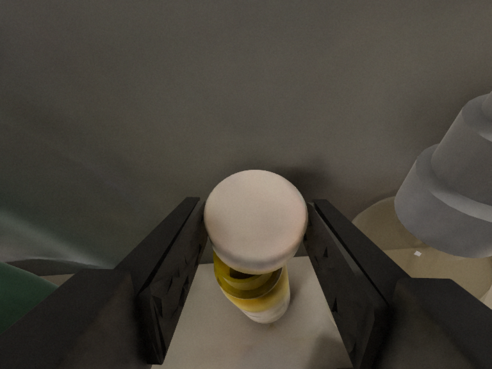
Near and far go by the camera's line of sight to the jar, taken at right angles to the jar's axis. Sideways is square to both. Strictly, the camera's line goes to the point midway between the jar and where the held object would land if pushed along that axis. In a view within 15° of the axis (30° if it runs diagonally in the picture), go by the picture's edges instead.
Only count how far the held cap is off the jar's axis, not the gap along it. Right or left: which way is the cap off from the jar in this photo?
It's off to the right.

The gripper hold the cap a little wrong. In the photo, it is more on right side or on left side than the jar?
Right side

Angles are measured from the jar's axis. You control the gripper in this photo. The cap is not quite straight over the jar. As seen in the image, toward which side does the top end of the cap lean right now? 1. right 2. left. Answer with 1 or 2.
1

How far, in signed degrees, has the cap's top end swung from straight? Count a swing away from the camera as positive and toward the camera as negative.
-8°

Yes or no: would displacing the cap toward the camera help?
No

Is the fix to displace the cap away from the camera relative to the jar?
Yes
